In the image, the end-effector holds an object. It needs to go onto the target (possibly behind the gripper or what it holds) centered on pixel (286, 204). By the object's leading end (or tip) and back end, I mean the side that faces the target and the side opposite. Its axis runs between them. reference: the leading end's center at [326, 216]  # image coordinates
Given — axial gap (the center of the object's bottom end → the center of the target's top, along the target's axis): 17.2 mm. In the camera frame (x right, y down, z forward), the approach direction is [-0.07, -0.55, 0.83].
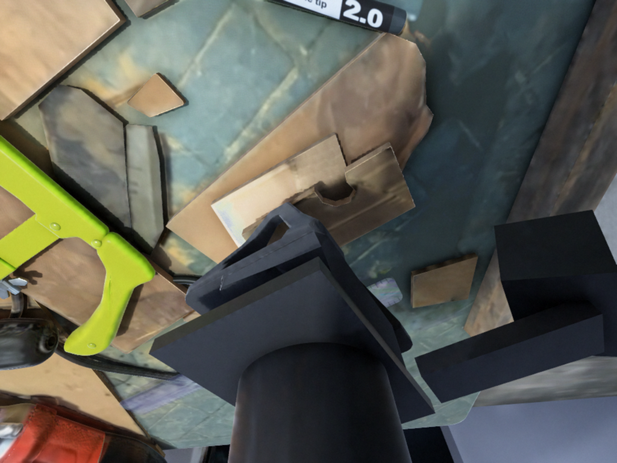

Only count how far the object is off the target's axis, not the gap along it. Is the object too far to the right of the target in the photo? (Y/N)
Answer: Y
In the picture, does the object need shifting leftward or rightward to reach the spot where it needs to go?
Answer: It needs shifting leftward.
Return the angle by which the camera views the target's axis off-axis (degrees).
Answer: 28.6
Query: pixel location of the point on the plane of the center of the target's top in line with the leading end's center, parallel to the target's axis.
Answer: [323, 203]
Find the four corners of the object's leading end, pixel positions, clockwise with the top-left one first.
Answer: [237, 232], [387, 141], [415, 200], [278, 275]
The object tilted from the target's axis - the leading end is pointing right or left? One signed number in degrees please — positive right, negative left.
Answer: -1.4
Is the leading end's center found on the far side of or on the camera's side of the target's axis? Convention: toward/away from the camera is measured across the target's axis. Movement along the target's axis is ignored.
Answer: far side
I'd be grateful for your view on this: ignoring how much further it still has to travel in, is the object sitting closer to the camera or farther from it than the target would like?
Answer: farther
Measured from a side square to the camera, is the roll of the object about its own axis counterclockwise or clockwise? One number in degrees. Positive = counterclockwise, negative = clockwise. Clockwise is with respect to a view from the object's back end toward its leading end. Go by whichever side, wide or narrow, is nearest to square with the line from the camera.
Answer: +16.9
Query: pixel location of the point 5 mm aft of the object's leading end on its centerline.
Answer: [327, 220]
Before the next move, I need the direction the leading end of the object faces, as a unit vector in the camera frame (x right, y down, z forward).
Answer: [-0.09, -0.55, 0.83]
